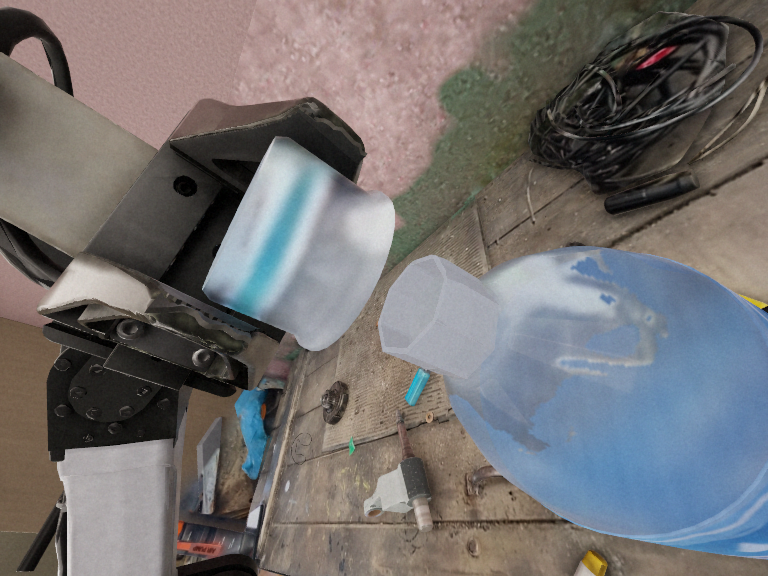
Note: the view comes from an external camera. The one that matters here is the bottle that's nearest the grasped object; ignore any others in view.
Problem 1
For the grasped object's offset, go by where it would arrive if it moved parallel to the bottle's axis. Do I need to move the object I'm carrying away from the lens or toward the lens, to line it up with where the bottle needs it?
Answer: I need to move it away from the lens.
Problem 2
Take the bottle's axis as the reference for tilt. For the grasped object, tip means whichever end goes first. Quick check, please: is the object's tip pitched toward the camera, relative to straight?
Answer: No
